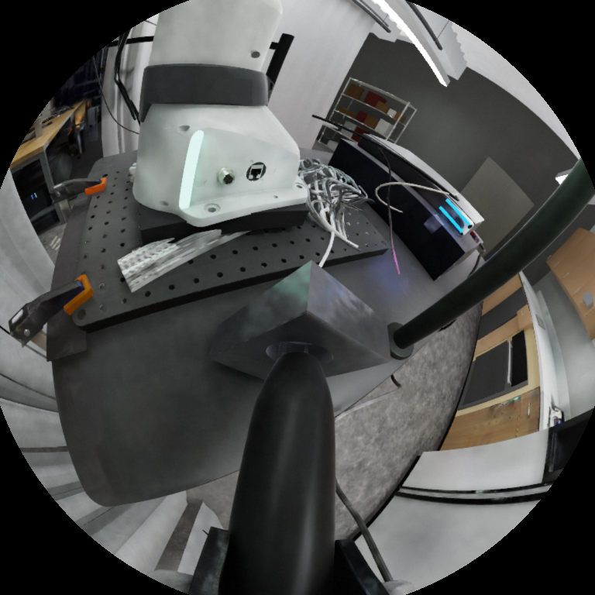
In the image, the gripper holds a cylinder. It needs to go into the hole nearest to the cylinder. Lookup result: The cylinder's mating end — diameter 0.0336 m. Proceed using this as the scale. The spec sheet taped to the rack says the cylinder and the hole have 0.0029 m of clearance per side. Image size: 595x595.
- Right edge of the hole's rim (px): (332, 359)
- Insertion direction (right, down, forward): [0.10, -0.80, 0.60]
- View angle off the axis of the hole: 69 degrees
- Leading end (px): (298, 364)
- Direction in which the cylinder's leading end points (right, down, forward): [0.08, -0.54, 0.84]
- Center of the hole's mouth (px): (299, 356)
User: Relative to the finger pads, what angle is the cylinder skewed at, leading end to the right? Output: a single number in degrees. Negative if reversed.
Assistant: -1
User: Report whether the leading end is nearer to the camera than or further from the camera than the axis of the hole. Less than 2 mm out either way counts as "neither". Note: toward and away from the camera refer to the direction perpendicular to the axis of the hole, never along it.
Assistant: neither
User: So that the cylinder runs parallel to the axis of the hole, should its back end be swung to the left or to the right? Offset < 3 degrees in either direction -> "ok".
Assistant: ok
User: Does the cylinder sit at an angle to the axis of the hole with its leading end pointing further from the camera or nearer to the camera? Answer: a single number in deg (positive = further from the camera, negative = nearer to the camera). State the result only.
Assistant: +21
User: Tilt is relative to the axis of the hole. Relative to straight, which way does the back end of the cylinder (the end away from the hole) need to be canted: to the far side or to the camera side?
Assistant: Far side
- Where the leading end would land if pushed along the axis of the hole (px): (299, 356)
